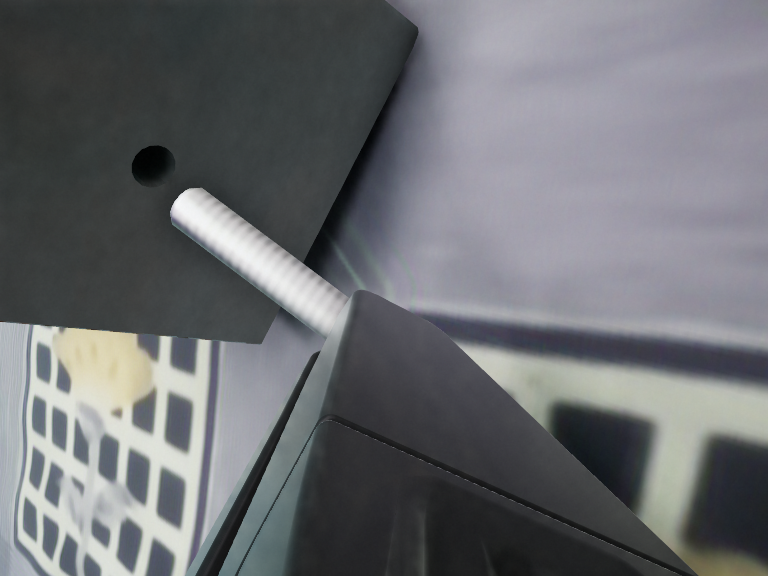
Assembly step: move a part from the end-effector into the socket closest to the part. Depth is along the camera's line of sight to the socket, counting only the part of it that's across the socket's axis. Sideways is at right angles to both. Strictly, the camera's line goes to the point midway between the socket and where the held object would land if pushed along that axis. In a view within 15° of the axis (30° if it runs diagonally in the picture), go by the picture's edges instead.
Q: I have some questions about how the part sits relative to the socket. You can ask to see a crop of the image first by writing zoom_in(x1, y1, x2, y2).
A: zoom_in(30, 40, 390, 400)
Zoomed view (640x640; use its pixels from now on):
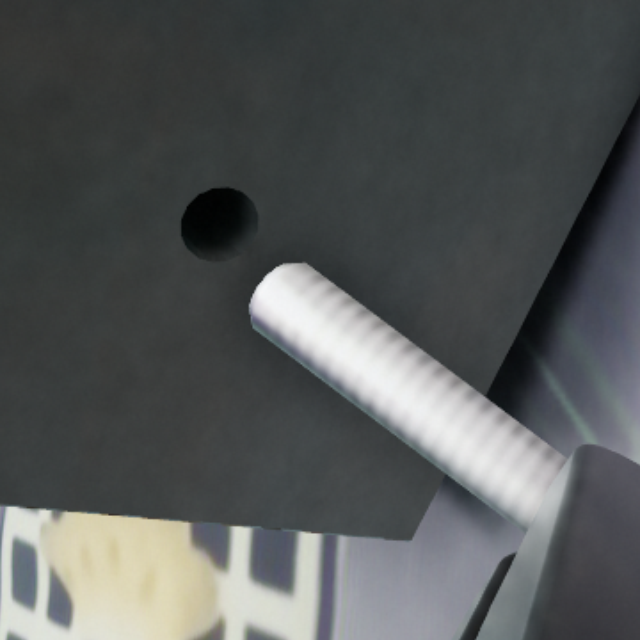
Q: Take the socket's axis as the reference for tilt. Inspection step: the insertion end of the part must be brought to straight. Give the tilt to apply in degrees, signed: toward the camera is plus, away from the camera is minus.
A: -32°
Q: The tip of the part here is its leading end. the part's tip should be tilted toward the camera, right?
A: no
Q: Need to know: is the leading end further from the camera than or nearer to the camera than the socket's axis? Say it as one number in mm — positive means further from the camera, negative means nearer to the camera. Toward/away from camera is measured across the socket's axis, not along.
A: -4
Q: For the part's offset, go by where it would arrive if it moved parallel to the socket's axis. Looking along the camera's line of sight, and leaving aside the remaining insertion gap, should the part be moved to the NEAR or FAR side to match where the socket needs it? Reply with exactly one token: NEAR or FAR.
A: FAR
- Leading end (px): (271,289)
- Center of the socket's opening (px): (220,225)
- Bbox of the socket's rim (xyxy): [180, 187, 258, 262]
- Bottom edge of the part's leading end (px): (244,322)
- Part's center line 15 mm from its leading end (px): (453,425)
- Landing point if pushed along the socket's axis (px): (177,200)
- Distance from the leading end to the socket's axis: 4 mm
